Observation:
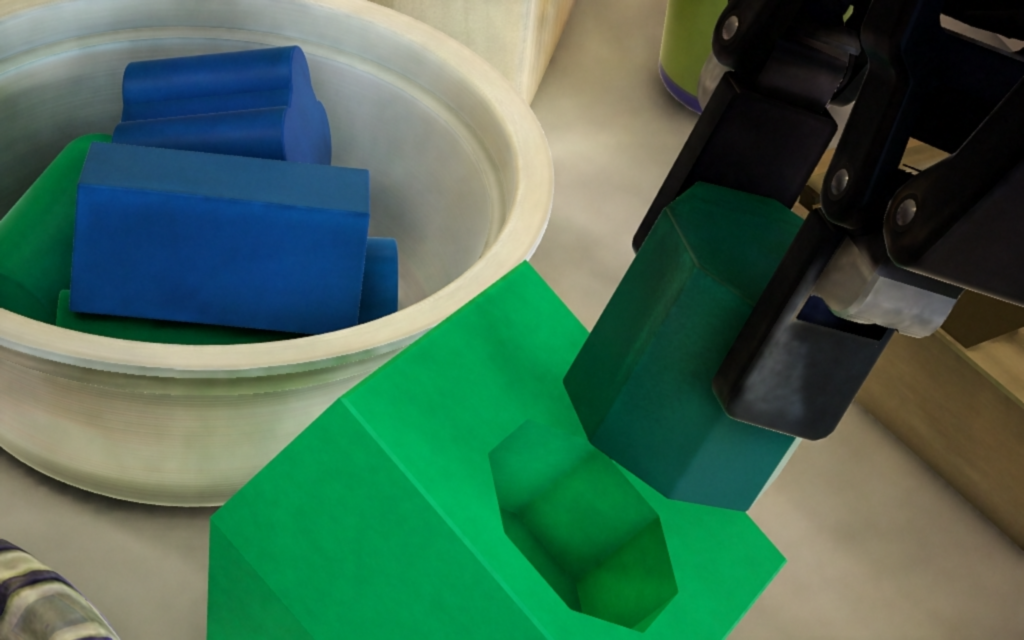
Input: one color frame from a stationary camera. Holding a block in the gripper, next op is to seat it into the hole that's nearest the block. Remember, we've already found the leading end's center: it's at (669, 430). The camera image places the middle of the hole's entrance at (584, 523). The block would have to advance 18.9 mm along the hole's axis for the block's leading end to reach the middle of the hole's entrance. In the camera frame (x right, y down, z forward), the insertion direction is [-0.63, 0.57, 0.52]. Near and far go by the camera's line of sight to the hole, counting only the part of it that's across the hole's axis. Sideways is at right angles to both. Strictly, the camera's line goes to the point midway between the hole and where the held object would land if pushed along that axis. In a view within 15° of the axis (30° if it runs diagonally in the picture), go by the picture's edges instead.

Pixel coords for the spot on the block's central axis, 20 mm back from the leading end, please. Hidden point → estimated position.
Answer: (723, 343)
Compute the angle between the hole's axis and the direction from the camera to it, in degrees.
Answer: 57
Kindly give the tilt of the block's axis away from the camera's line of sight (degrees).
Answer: 60
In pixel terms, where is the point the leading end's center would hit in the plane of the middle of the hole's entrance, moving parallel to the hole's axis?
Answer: (598, 489)
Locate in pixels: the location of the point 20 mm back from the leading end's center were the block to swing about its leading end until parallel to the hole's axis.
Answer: (748, 365)
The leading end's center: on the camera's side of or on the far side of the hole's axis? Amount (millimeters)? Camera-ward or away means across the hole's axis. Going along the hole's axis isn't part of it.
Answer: 11 mm to the far side
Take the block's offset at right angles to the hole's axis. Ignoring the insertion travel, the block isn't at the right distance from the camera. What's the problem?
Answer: It's too far from the camera.
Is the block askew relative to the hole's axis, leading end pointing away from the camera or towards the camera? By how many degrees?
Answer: 1 deg away
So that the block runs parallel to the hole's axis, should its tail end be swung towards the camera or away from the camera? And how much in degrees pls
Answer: 1 deg away
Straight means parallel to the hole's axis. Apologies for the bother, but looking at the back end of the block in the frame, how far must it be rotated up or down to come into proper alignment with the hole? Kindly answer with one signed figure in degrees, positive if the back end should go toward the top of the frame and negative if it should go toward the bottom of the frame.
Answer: -16°
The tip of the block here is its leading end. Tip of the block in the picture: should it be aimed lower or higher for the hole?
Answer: higher
